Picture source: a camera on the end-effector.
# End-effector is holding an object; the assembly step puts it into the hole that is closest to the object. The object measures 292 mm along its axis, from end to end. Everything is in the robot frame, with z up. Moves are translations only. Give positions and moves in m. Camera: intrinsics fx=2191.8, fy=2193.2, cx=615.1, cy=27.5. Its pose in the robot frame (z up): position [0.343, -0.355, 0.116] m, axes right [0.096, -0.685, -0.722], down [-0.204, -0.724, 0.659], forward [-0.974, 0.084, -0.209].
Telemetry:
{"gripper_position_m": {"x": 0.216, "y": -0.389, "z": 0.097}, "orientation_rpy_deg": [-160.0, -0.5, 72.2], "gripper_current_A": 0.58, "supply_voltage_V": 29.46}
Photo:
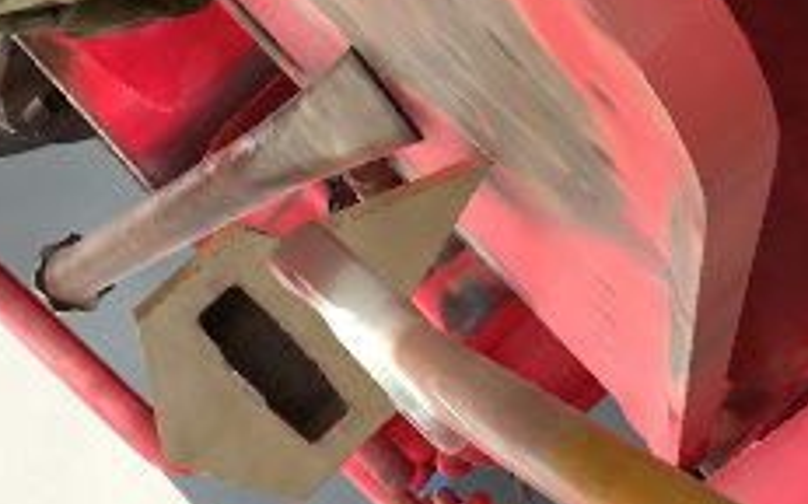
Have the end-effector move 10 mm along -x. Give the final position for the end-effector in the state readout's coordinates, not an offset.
{"x": 0.206, "y": -0.389, "z": 0.097}
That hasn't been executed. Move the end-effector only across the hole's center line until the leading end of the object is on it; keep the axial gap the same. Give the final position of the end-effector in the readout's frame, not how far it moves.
{"x": 0.211, "y": -0.412, "z": 0.110}
